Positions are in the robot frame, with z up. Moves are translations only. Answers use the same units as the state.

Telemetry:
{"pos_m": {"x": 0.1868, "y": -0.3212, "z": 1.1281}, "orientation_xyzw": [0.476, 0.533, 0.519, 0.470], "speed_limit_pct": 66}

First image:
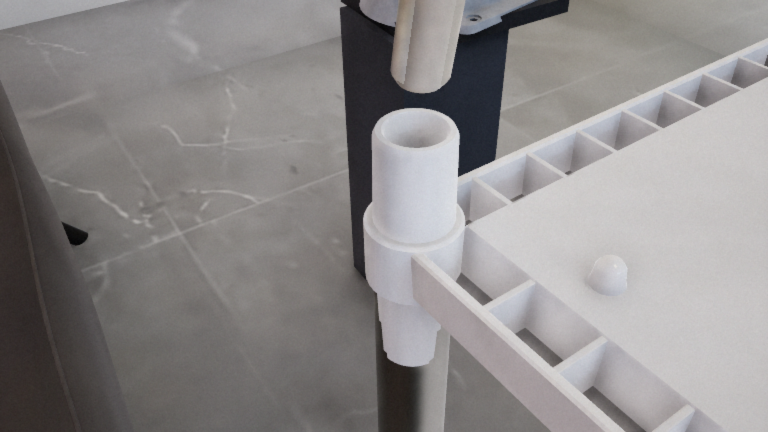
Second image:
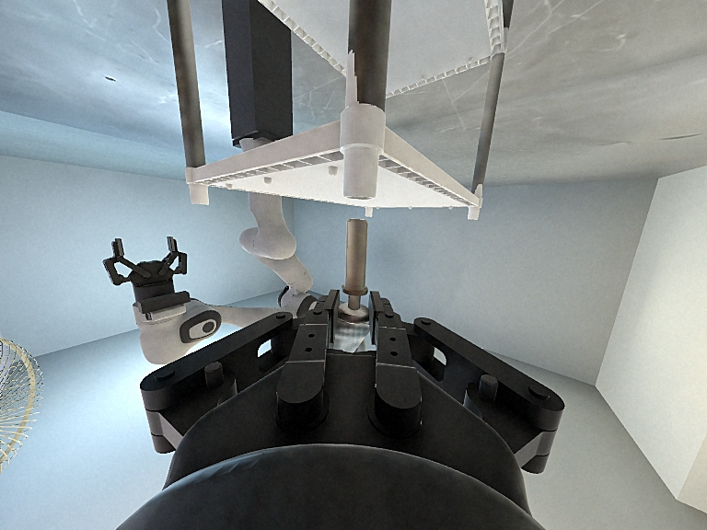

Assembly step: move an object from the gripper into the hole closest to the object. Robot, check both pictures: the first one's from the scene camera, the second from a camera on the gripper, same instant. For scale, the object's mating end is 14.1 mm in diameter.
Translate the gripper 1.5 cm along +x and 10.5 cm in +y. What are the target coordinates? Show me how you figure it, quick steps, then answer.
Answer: Now at {"x": 0.1868, "y": -0.3212, "z": 1.1281}
Move by {"x": 0.0150, "y": 0.1050, "z": 0.0000}
x: 0.1868 + 0.0150 = 0.2018
y: -0.3212 + 0.1050 = -0.2162
z: 1.1281 + 0.0000 = 1.1281
Final answer: {"x": 0.2018, "y": -0.2162, "z": 1.1281}

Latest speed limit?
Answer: 66%
